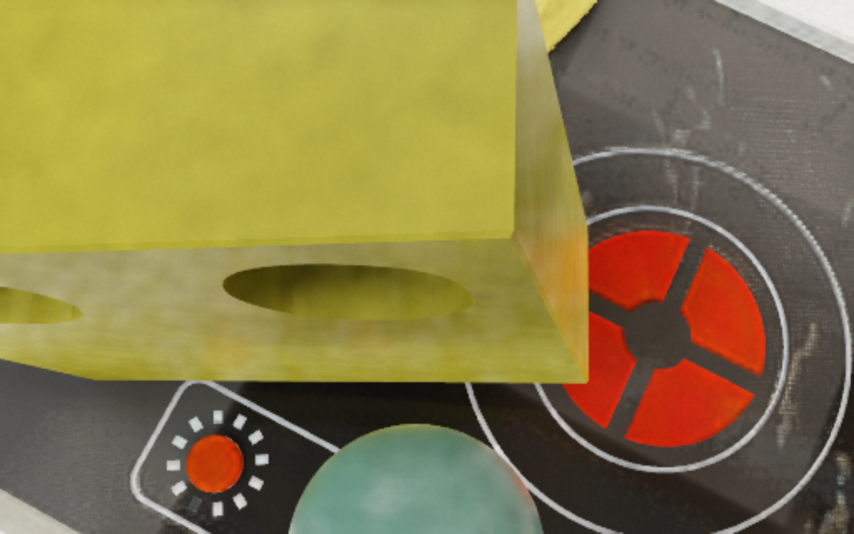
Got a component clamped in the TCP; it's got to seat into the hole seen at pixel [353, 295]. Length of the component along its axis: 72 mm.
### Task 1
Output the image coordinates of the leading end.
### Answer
[421, 424]
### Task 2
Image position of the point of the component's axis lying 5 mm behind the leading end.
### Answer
[419, 479]
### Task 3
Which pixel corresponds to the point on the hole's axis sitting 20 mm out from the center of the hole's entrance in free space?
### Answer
[343, 470]
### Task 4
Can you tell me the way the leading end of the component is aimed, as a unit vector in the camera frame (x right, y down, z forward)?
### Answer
[0.03, -0.97, 0.23]
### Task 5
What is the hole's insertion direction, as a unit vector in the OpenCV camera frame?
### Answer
[0.04, -0.97, 0.25]
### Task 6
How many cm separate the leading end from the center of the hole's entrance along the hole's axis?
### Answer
1.60 cm
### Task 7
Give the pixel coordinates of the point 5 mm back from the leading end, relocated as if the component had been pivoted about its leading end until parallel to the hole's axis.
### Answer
[418, 479]
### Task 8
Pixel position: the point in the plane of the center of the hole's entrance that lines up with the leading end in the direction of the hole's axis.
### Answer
[427, 257]
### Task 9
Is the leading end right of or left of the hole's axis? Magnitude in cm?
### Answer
0.76 cm right
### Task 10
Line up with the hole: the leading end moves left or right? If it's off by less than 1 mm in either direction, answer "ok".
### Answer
Left
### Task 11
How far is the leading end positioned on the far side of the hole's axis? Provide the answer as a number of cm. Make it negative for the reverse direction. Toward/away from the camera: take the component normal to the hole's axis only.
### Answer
-1.90
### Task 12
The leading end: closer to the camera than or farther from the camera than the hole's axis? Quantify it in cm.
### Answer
1.90 cm closer
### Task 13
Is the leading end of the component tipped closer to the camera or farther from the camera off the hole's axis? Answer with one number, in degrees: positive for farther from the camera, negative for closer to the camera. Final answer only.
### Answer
-1.0
